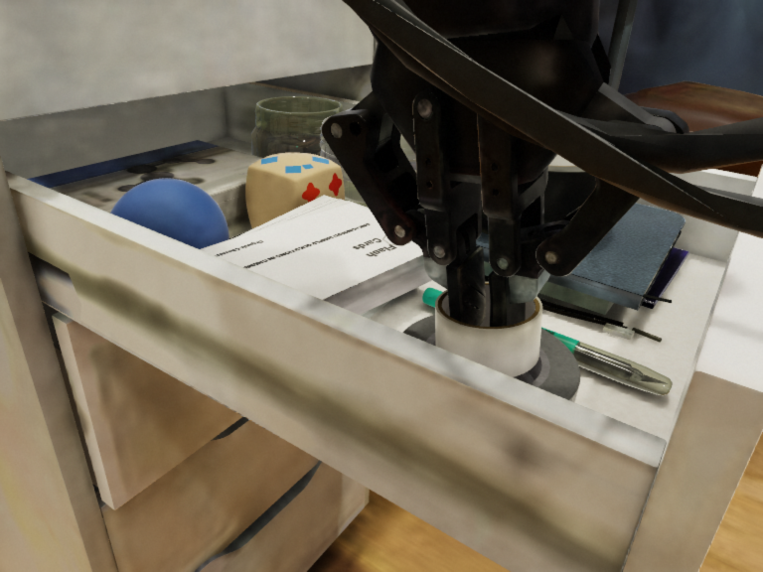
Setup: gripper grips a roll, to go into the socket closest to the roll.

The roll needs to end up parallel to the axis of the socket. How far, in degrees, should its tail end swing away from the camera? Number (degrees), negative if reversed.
-2

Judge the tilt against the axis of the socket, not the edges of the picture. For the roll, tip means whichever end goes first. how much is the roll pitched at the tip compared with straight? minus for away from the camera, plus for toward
+2°

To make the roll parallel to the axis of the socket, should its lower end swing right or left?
Left

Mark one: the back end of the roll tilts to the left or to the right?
left

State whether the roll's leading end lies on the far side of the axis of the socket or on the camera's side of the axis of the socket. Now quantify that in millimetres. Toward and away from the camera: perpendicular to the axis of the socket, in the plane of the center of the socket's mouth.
Far side, 1 mm
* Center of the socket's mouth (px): (485, 356)
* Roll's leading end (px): (486, 350)
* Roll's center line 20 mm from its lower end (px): (487, 310)
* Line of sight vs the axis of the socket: 56°
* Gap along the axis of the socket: 3 mm
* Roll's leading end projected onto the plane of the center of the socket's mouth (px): (486, 355)
